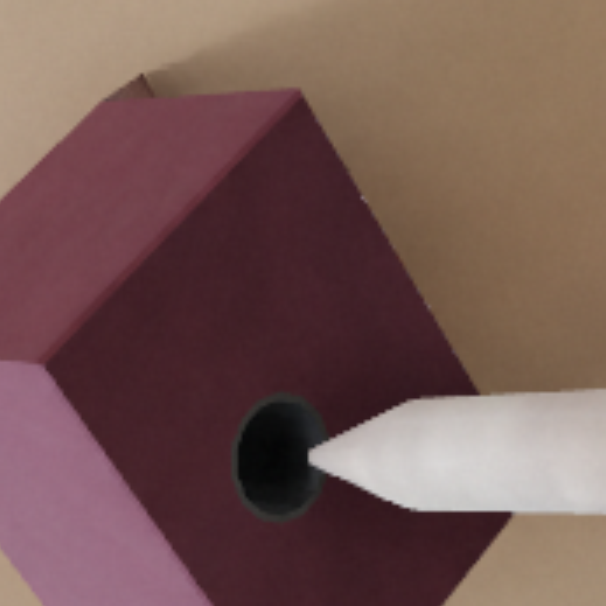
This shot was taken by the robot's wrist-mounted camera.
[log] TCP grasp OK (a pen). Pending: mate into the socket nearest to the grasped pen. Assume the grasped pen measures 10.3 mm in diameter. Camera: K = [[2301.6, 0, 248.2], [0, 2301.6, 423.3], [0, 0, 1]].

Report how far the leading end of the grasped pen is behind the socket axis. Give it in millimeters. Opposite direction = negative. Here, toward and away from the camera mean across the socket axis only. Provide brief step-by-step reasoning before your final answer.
Leading end at (311, 456), socket at (281, 457)
Gap along the axis ≈ 0.9 mm
Pushed straight in, it lands at (305, 456)
Its miss has a component of 23.8 px away from the viewer
Scale that way ≈ 7.71 px/mm
Offset = 23.8 / 7.71 = 3.1 mm
Answer: 3.1
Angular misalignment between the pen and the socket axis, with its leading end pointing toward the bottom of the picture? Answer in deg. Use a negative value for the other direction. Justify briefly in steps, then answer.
Leading end at (311, 456)
30 mm back along its center line: (512, 453)
If it were straight, that would be at (537, 483)
The difference has a component of 26.8 px toward the top of the picture
At about 11.45 px/mm, that's 26.8 / 11.45 = 2.3 mm
Its rear end leans asin(2.3 / 30) = 4° that way, so its leading end points toward the bottom of the picture
Answer: 4
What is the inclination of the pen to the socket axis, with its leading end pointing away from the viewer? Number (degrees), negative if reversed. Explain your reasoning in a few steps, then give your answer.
If it were straight, the pen would be seen about 42° from end-on
It's seen about 36° from end-on
Its rear end leans 42 - 36 = 6° toward the viewer, so its leading end points away from the viewer
Answer: 6
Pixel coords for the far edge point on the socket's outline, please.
(324, 462)
